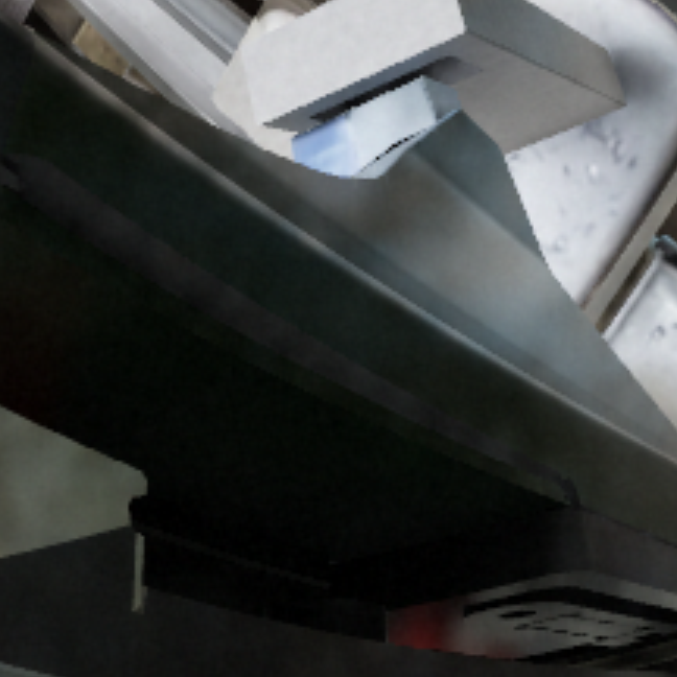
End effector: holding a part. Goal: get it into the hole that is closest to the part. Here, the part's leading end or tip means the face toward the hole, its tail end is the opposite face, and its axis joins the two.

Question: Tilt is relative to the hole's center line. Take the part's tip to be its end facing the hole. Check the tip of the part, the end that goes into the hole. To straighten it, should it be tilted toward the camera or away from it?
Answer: Toward the camera
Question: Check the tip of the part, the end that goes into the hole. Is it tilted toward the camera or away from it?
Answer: Away from it
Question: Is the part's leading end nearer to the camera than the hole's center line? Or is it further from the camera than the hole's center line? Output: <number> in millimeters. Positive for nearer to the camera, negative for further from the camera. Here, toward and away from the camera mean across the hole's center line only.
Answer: 1.3
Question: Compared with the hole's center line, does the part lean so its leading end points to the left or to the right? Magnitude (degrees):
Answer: 1° left
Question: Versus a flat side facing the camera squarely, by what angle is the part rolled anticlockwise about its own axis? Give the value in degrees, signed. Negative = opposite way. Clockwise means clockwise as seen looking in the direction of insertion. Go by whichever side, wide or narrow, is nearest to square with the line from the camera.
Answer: 27
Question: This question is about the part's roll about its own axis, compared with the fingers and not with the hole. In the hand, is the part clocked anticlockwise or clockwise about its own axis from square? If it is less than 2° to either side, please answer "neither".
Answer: neither
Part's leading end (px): [372, 113]
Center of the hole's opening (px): [396, 94]
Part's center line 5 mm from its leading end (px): [379, 139]
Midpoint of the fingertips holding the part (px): [357, 152]
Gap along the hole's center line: 2.8 mm
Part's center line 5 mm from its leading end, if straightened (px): [379, 139]
